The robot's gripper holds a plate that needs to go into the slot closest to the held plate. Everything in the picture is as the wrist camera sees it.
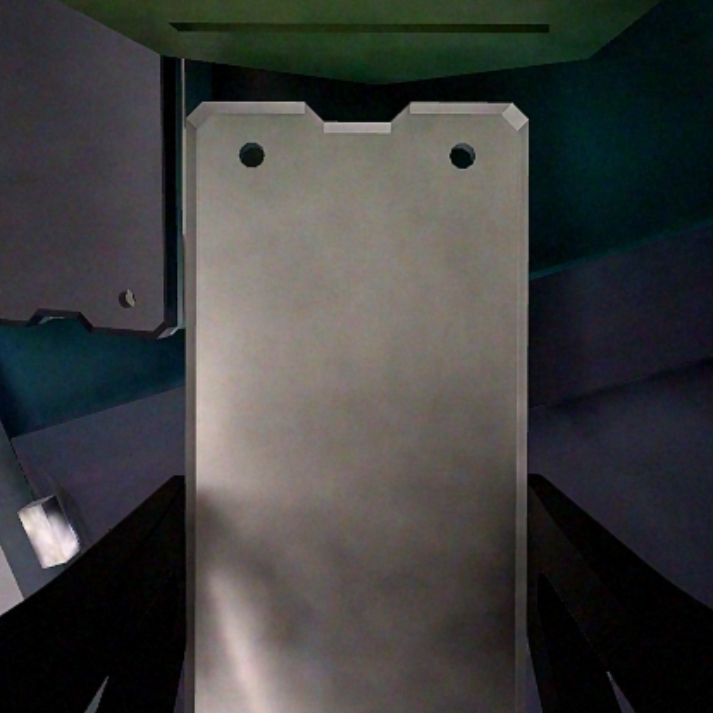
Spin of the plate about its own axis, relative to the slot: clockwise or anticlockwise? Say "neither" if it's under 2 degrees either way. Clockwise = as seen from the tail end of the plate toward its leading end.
clockwise

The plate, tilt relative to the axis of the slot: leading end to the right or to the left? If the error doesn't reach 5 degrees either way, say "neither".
neither

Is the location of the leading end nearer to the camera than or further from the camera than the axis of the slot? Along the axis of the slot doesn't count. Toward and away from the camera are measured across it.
further

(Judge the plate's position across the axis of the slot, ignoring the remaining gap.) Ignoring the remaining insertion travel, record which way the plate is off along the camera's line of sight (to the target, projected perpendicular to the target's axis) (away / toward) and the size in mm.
Away, 8.0 mm

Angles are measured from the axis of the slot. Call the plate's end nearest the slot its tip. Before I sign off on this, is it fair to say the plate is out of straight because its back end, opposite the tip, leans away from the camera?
No

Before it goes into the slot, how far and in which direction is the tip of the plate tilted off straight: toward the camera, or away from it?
11° away from the camera

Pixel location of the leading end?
(357, 104)

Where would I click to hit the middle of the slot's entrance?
(356, 28)

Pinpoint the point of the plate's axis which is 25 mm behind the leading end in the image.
(356, 267)

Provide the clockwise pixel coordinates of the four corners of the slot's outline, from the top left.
(165, 22), (555, 24), (547, 33), (178, 31)

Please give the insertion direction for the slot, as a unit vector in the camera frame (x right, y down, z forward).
[0.03, -0.98, -0.19]

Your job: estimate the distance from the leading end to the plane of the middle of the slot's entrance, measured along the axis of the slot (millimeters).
9.3 mm

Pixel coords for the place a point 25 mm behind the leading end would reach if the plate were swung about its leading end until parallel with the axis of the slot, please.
(352, 267)
